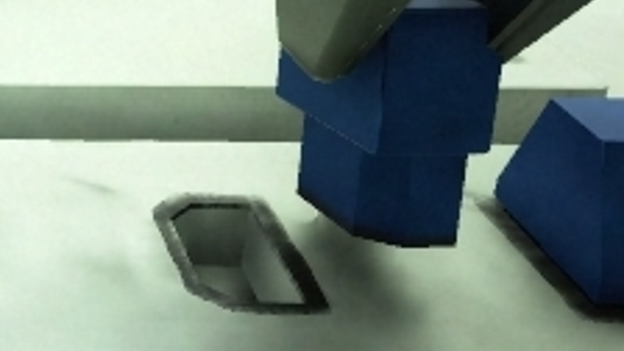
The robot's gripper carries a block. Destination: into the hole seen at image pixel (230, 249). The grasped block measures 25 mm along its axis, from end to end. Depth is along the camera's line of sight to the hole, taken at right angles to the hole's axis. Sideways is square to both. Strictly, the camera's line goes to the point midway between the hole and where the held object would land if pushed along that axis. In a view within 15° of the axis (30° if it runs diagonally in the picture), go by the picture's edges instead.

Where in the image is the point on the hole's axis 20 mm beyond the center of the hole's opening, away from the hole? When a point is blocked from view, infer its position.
(253, 86)
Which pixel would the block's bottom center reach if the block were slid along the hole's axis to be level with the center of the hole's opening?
(356, 250)
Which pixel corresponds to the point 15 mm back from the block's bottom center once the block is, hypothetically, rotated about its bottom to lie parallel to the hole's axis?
(387, 88)
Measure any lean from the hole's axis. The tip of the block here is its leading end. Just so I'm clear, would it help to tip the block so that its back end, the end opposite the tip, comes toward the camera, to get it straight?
Yes
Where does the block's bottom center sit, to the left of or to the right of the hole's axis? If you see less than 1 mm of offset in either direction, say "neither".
right
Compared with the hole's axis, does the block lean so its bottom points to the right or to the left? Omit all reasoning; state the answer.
right
